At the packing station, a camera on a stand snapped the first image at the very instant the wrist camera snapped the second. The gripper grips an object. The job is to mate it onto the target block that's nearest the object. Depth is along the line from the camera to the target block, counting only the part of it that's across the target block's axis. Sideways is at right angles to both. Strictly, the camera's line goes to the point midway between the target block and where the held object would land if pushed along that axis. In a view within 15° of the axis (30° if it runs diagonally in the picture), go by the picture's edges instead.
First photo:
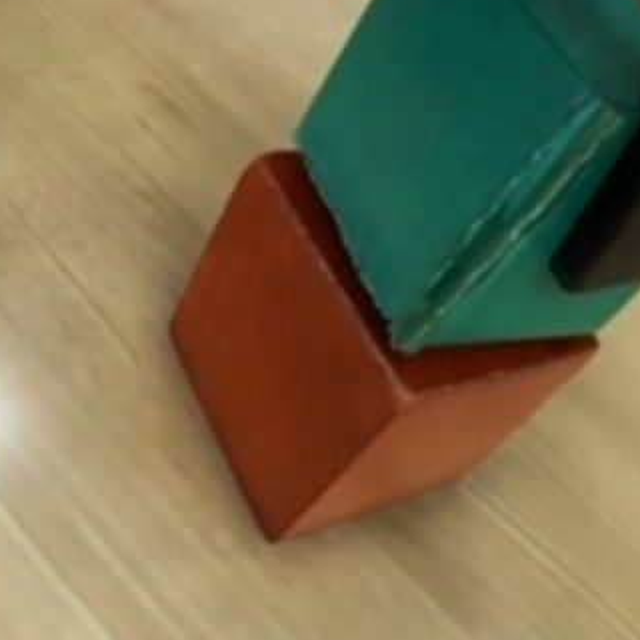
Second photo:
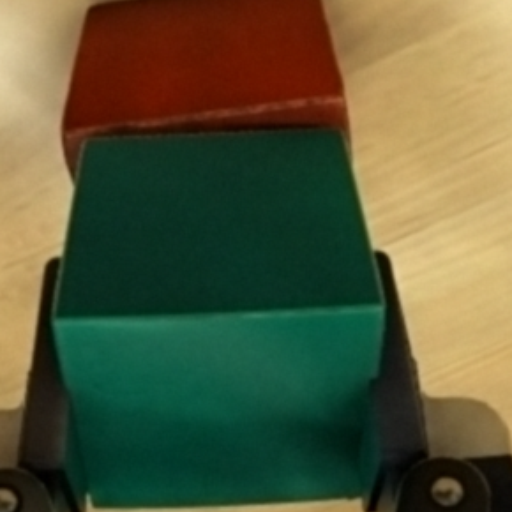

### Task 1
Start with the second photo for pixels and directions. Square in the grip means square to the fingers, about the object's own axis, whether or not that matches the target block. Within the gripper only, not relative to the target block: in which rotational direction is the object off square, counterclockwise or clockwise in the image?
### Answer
Counterclockwise
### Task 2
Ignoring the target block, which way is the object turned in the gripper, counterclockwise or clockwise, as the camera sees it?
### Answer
It's turned counterclockwise in the gripper.
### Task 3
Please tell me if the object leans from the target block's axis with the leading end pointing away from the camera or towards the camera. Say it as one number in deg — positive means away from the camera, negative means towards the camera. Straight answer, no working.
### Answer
1
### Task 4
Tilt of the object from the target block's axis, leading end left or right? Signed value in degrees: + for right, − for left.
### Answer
0
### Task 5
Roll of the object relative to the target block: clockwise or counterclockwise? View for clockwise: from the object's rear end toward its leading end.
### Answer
clockwise
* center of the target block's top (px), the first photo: (439, 249)
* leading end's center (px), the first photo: (446, 237)
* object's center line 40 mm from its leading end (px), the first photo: (587, 48)
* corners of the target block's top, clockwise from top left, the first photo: (250, 147), (459, 146), (608, 344), (405, 405)
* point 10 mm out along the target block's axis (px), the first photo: (469, 208)
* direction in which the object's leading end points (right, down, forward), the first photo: [-0.39, 0.68, 0.62]
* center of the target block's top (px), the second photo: (221, 227)
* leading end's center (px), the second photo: (219, 236)
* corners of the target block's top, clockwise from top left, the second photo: (54, 134), (348, 95), (365, 305), (116, 334)
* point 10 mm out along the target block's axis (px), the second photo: (222, 264)
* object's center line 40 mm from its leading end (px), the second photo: (224, 403)
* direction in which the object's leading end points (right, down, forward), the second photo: [-0.03, -0.49, 0.87]
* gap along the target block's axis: 2.6 mm
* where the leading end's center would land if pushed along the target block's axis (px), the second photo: (219, 226)
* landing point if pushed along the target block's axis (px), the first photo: (438, 247)
